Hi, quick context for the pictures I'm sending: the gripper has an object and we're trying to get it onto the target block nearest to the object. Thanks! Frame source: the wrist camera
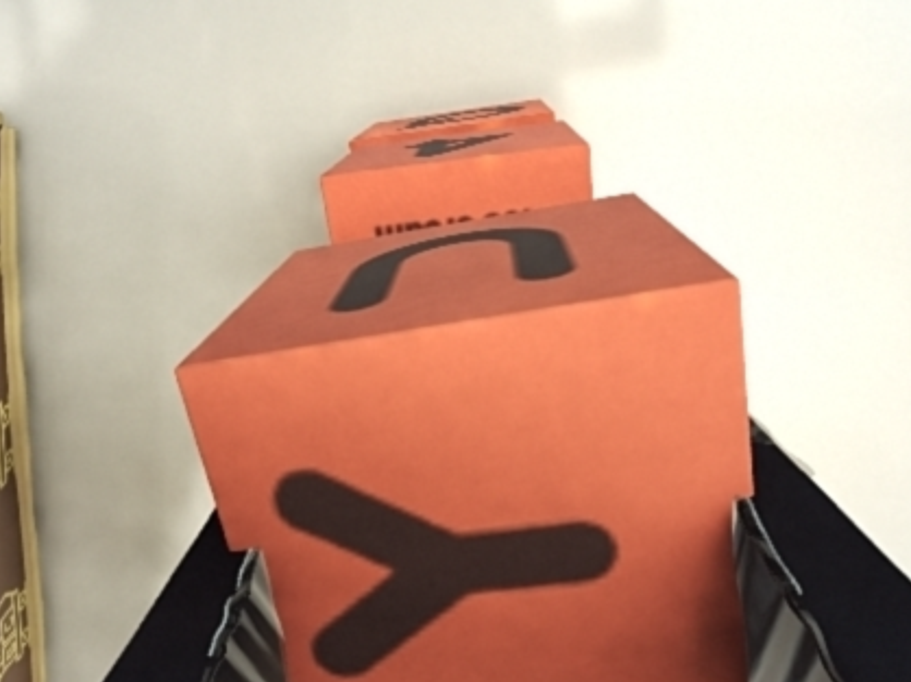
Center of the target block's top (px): [468, 290]
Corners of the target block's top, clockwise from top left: [317, 175], [591, 141], [607, 397], [360, 420]
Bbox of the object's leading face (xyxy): [293, 191, 667, 540]
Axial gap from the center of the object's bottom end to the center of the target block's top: 34.8 mm
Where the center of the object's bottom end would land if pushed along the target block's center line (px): [487, 311]

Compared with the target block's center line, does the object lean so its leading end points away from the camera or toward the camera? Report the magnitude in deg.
1 degree away

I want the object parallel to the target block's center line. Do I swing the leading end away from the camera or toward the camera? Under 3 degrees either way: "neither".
neither

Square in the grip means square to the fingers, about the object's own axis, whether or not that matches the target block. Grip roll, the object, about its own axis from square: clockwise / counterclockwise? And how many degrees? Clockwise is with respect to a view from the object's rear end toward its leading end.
1 degree counterclockwise

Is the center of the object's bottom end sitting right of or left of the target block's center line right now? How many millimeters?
3.9 mm right

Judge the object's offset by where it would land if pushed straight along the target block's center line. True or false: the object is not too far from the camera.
False

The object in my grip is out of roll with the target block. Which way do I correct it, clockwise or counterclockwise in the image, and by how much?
Clockwise, by 3°.
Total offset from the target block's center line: 5.6 mm
